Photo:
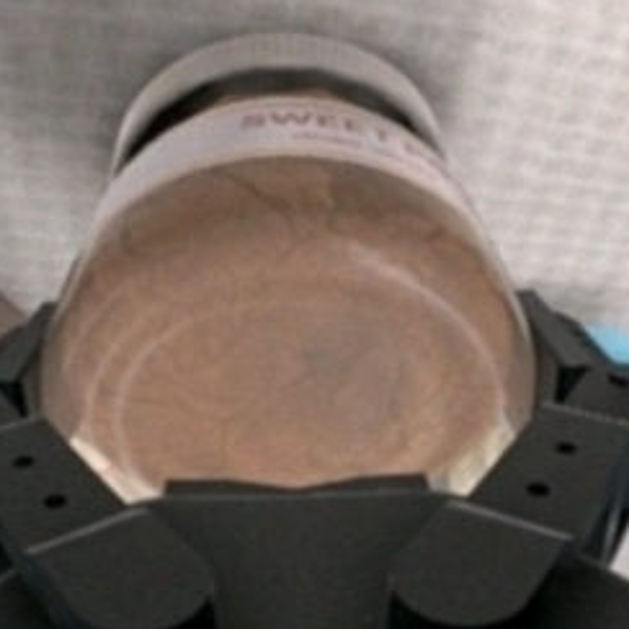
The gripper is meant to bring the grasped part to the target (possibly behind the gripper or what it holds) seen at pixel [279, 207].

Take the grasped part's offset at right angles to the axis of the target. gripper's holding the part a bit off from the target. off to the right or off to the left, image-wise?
to the right
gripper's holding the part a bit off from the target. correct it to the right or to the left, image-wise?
to the left
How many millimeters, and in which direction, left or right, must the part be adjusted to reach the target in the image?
1.1 mm, left
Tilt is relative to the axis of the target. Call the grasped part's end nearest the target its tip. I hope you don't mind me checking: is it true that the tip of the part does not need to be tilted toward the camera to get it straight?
No
